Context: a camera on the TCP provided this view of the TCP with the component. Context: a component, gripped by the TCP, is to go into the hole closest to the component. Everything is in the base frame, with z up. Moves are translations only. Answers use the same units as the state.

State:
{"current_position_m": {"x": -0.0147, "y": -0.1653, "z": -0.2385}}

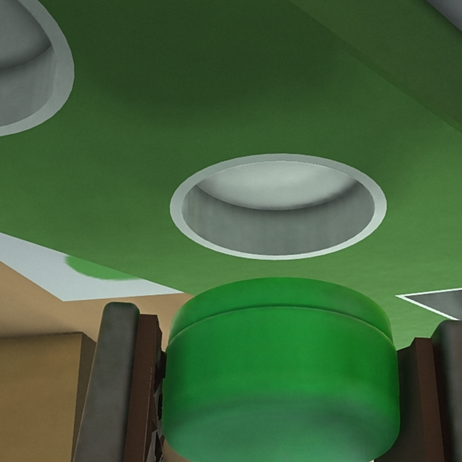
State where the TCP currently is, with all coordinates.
{"x": -0.0147, "y": -0.1653, "z": -0.2385}
